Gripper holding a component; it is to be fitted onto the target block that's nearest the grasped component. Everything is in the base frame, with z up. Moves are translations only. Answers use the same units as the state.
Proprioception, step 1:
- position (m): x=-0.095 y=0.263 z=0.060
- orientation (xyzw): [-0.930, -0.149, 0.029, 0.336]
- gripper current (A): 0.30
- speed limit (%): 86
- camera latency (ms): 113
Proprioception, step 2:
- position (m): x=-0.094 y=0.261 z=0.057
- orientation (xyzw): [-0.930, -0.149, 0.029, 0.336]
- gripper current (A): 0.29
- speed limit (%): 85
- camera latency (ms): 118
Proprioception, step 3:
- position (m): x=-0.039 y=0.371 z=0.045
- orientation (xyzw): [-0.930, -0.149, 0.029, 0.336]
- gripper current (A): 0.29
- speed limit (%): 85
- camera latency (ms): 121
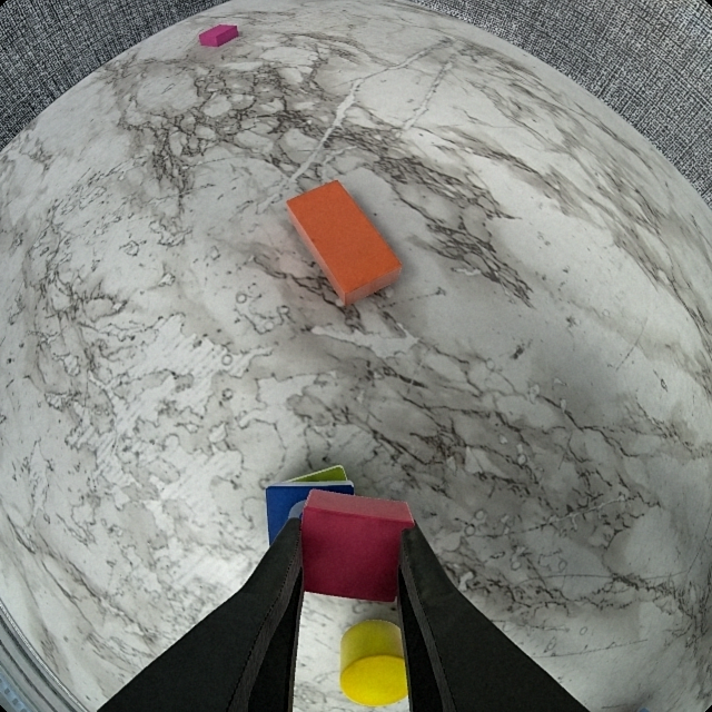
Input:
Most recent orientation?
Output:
[-0.930, -0.149, 0.029, 0.336]
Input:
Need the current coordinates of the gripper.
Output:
x=-0.039 y=0.371 z=0.045
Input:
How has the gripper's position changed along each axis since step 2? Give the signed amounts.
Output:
x=0.055 y=0.110 z=-0.012
